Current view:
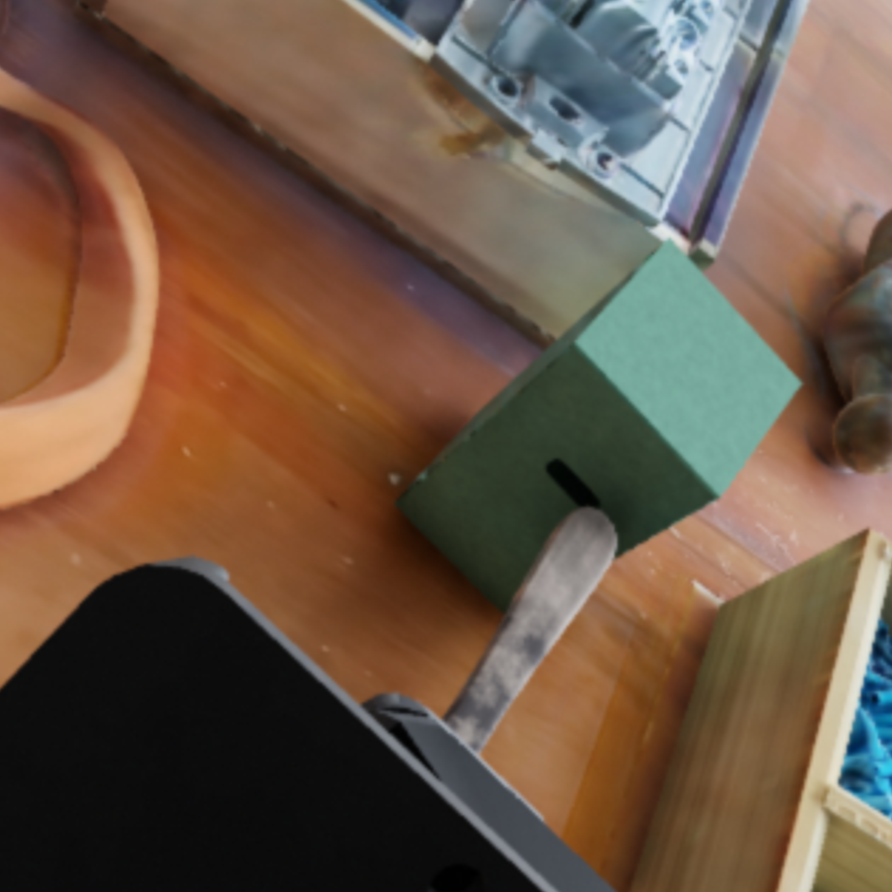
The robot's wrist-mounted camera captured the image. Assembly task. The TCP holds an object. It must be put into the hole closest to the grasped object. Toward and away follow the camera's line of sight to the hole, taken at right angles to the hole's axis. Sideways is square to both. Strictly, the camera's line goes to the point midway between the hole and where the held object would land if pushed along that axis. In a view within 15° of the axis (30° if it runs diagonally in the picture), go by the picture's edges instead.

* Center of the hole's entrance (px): (573, 486)
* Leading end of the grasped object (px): (599, 519)
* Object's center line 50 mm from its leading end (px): (514, 652)
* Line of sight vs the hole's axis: 49 degrees
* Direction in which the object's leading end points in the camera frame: [0.43, -0.59, 0.69]
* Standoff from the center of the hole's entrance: 3.2 mm
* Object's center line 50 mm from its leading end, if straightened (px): (480, 673)
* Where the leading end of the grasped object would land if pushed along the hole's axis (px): (606, 510)

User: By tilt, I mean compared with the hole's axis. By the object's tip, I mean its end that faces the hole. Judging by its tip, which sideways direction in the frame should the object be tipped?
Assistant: Right

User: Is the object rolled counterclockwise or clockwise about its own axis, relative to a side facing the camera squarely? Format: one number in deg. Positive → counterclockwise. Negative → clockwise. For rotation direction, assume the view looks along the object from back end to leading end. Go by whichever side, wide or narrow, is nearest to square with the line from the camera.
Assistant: -16

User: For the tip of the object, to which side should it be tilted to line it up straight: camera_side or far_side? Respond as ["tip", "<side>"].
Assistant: ["tip", "camera_side"]

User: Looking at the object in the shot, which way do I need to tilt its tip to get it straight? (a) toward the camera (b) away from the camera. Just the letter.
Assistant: a
